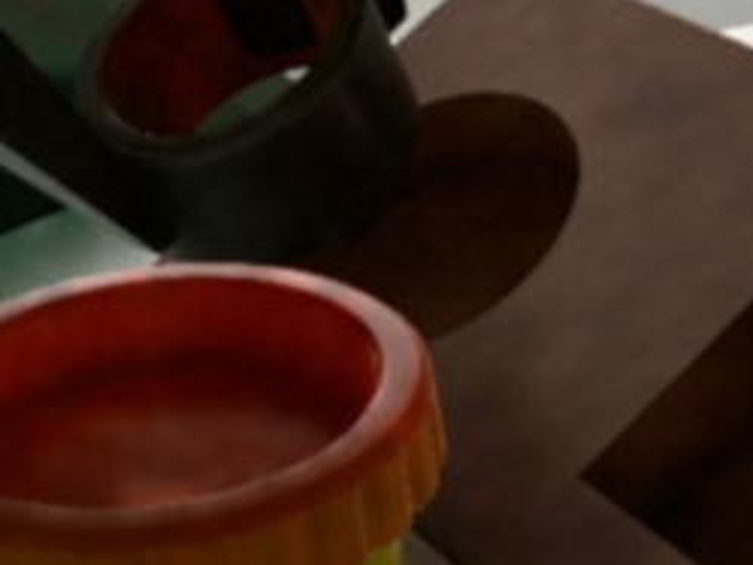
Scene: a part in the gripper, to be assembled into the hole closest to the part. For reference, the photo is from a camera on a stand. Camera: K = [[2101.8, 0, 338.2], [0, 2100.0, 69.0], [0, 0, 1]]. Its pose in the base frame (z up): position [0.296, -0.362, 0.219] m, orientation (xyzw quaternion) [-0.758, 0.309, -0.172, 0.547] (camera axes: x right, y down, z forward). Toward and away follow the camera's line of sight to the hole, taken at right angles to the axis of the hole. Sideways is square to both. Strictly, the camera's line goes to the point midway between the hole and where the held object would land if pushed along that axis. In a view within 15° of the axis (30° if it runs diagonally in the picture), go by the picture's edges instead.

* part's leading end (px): (279, 157)
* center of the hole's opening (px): (422, 216)
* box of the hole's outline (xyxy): [273, 92, 580, 353]
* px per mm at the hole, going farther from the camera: 4.1
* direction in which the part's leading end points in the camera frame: [0.35, 0.69, 0.63]
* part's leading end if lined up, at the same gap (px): (383, 156)
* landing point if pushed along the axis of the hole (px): (320, 215)

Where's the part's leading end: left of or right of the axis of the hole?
left

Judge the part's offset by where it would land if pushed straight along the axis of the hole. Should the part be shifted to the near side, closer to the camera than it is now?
Yes

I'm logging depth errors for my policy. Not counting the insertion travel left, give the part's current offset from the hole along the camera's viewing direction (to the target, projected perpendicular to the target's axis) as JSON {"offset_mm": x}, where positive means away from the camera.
{"offset_mm": 15}

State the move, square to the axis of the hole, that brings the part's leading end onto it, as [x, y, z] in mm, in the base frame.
[4.7, -18.6, 3.5]

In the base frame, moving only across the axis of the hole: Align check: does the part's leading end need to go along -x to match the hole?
no

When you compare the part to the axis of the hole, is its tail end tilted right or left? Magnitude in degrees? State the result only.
4.7 degrees right

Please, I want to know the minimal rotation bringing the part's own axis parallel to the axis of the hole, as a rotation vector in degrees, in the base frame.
[-6, -2, -3]

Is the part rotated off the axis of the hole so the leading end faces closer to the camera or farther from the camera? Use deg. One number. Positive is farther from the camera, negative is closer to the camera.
5.6

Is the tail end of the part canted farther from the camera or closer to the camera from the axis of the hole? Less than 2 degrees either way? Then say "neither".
closer

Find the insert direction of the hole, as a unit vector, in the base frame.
[0.48, -0.04, -0.88]
